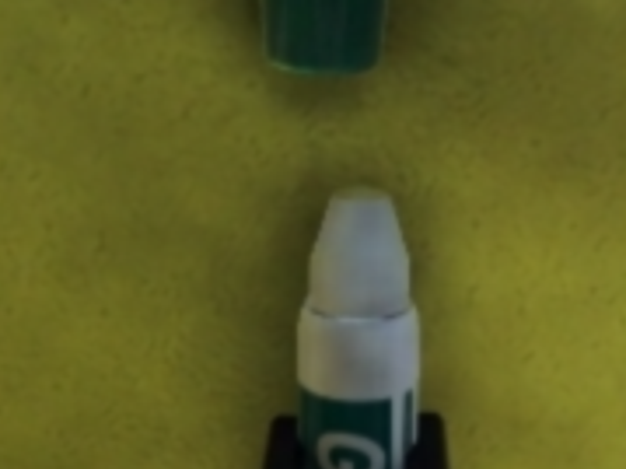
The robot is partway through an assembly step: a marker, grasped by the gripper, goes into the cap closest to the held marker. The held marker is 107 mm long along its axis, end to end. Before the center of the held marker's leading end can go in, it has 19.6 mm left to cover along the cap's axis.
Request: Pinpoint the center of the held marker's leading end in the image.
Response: (360, 193)

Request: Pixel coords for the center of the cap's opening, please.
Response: (322, 59)

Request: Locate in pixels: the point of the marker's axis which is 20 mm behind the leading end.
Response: (358, 326)

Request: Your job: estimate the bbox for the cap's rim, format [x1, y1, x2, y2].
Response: [269, 46, 375, 74]

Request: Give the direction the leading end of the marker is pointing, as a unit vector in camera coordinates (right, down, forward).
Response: [0.02, -0.98, -0.21]

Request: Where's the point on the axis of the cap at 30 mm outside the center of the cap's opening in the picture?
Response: (316, 259)

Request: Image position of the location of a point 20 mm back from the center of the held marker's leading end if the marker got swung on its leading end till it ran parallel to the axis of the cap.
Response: (355, 319)

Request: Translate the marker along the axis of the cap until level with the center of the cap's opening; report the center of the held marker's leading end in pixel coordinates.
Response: (366, 60)

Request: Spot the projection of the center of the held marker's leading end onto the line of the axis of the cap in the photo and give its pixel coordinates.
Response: (318, 192)

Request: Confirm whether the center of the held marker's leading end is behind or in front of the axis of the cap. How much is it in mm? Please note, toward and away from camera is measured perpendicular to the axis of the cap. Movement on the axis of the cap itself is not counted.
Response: 0.2 mm behind

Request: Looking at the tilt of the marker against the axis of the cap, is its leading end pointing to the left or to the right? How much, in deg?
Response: 1 degree left

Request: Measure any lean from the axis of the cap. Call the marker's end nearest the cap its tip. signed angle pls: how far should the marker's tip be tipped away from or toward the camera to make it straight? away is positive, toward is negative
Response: -6°

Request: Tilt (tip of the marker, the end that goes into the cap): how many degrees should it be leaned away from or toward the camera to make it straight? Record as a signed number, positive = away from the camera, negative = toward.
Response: -6°
